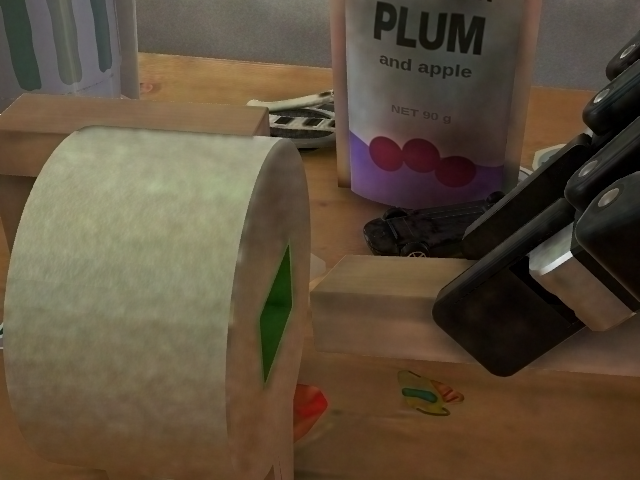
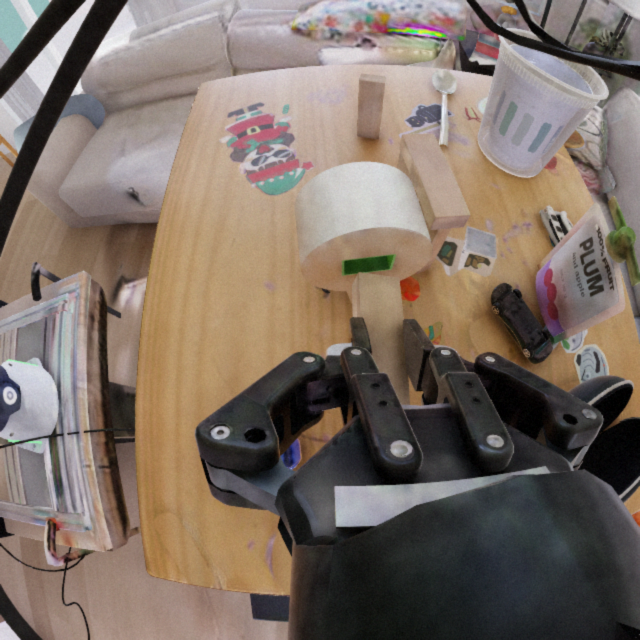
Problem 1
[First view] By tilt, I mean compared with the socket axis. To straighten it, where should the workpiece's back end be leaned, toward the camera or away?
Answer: It should be leaned away from the camera.
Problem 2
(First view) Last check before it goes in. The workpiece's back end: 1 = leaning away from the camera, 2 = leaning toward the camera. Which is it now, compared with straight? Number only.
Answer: 2
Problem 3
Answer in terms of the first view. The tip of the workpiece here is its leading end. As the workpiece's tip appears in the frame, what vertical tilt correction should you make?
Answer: Tip tilted up
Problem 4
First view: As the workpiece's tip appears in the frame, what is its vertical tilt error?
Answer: Tip tilted down
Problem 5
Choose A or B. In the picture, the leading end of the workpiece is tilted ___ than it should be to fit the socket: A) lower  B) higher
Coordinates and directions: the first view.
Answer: A
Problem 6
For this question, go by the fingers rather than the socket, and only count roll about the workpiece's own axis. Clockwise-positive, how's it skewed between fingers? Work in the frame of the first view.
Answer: +10°
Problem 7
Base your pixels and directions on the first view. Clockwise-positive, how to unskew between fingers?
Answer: -10°
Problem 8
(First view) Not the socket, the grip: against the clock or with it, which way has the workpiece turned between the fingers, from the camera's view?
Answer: with
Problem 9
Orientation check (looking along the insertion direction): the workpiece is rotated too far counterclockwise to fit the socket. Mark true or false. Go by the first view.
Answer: False
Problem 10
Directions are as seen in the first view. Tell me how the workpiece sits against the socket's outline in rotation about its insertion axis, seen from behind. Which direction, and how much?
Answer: Clockwise, 14 degrees
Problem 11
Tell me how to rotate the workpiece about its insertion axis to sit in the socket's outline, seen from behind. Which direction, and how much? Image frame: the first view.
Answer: Counterclockwise, 14 degrees
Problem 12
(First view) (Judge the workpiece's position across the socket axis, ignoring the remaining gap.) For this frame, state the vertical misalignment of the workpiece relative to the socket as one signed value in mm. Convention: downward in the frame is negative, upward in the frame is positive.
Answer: +3.7 mm
